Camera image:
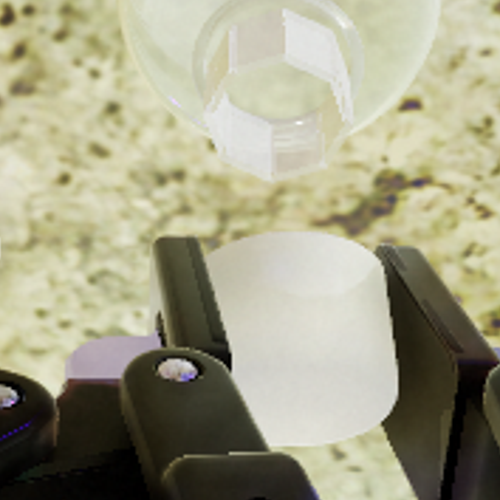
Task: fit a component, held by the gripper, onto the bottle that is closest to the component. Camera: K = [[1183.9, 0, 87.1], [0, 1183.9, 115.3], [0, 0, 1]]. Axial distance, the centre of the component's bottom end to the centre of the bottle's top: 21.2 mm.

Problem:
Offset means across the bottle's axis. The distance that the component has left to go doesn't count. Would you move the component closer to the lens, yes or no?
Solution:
Yes
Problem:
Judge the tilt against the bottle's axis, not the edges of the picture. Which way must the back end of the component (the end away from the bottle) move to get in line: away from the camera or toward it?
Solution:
Toward it
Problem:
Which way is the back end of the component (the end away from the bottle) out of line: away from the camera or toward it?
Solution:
Away from the camera
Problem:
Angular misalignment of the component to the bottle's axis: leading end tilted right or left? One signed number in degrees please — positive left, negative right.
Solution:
2.8
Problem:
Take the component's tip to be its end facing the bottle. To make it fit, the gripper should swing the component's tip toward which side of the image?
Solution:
Right
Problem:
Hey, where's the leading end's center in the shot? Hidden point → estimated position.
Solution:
[285, 283]
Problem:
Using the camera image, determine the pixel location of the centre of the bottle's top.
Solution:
[278, 120]
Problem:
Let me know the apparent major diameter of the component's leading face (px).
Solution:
198
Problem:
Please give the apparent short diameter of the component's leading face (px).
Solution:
100
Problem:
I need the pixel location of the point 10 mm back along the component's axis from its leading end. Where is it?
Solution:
[291, 347]
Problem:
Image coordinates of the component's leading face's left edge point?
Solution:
[187, 288]
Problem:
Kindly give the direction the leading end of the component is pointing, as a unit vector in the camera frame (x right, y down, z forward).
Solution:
[0.03, -0.78, 0.62]
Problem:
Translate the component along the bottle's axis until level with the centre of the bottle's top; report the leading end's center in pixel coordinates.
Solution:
[283, 200]
